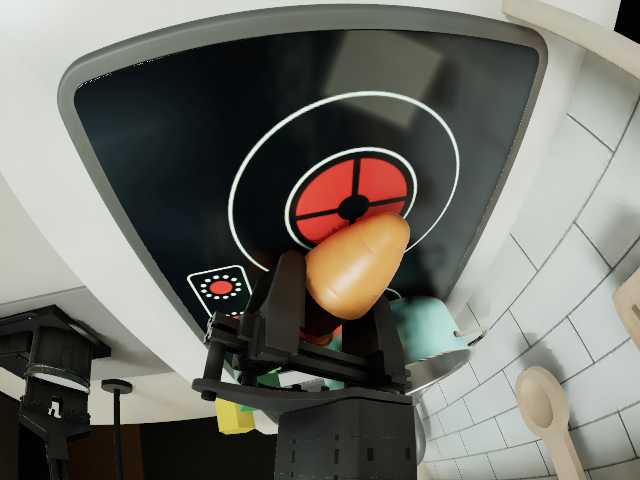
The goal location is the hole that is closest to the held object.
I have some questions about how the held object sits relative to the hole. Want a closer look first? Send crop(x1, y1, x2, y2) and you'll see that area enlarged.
crop(190, 190, 430, 430)
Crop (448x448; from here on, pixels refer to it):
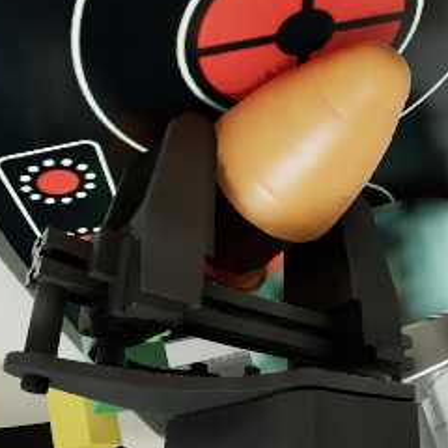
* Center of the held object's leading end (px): (223, 222)
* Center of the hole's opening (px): (220, 234)
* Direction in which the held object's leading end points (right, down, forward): [-0.56, 0.63, 0.53]
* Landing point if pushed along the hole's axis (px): (212, 230)
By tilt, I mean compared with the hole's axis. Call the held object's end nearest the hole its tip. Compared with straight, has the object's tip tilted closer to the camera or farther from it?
Farther from the camera.
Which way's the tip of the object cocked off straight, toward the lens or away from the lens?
Away
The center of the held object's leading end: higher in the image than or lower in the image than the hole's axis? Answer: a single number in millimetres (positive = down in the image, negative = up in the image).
-2.0
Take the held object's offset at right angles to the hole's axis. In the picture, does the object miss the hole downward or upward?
It misses upward in the picture.
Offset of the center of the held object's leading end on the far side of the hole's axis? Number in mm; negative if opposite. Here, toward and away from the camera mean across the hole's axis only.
-1.9
